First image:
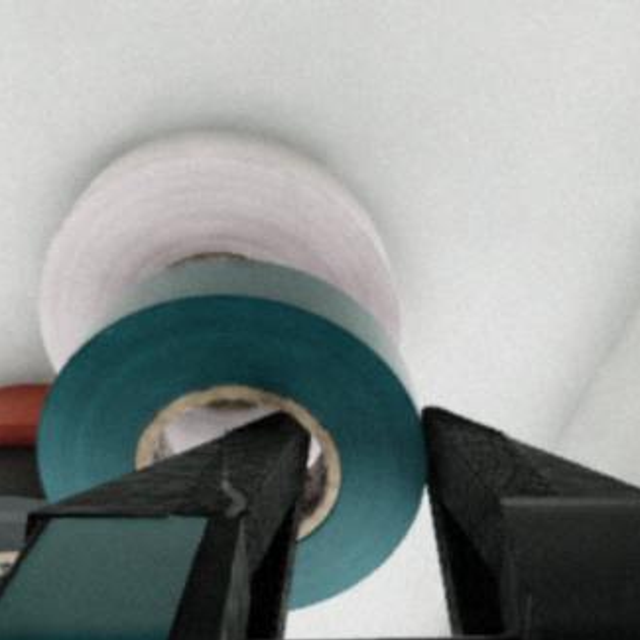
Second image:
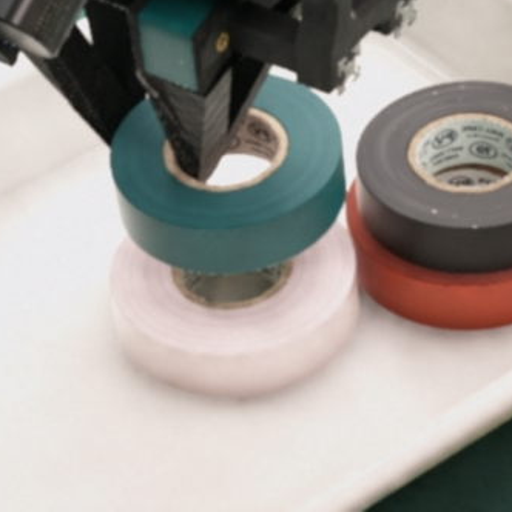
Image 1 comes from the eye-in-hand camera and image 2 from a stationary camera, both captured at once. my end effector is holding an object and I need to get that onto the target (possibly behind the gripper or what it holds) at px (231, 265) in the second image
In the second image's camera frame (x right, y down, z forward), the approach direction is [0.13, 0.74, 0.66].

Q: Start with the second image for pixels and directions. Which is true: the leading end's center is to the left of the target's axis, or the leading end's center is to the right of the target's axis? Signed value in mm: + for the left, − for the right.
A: -2.5
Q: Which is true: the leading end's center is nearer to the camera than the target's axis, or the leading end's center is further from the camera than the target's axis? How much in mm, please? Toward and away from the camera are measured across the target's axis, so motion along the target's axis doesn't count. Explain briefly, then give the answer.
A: The second image: leading end at [231, 192], target at [231, 265]
The first image: leading end at [246, 425], target at [226, 336]
Let g be the gap along the axis, d the offset away from the second image's camera, and s the offset to the right in the second image
s ≈ 2.5 mm
In the second image it looks 22.2 mm out along the axis: 0.73 g + 0.68 d = 22.2
In the first image it looks 6.8 mm across the axis (right is positive): 0.78 d - 0.63 s = 6.8
Solving: g = 20.4 mm, d = 10.7 mm
Final answer: Further, 10.7 mm
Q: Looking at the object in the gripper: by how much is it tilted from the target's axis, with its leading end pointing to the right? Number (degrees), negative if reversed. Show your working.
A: Leading end at [231, 192]
10 mm back along its center line: [228, 168]
If it were straight, that would be at [228, 167]
The difference has a component of 0.7 px to the left
At about 3.32 px/mm, that's 0.7 / 3.32 = 0.2 mm
Its tail end leans asin(0.2 / 10) = 1° that way, so its leading end points to the right
Final answer: 1
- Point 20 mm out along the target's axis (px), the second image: [226, 217]
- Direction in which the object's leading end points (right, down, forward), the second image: [0.14, 0.71, 0.68]
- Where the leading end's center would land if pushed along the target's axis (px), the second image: [236, 241]
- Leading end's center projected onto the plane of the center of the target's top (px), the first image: [251, 376]
